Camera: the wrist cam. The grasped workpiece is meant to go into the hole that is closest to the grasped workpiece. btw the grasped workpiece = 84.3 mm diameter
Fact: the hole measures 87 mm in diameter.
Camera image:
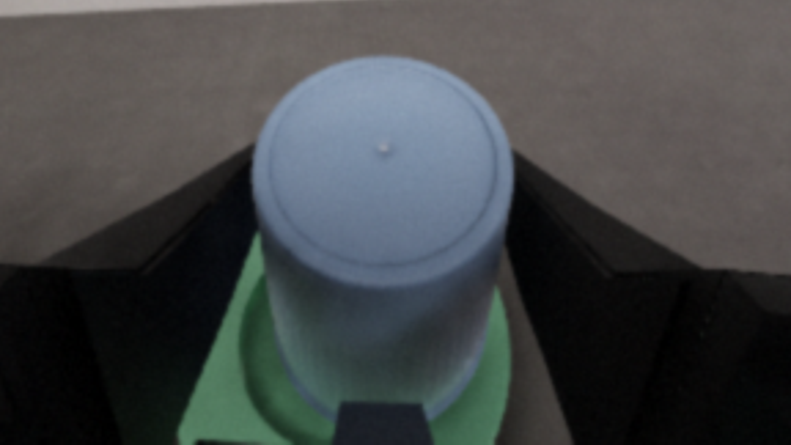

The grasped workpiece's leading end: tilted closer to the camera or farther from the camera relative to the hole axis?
Farther

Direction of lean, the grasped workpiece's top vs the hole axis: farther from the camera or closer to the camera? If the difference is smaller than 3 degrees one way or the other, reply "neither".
Closer
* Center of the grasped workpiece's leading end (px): (381, 293)
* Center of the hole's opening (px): (346, 315)
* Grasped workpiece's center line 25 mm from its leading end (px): (381, 271)
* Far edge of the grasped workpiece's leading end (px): (374, 193)
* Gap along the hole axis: 16.5 mm
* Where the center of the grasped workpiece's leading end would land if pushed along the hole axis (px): (381, 314)
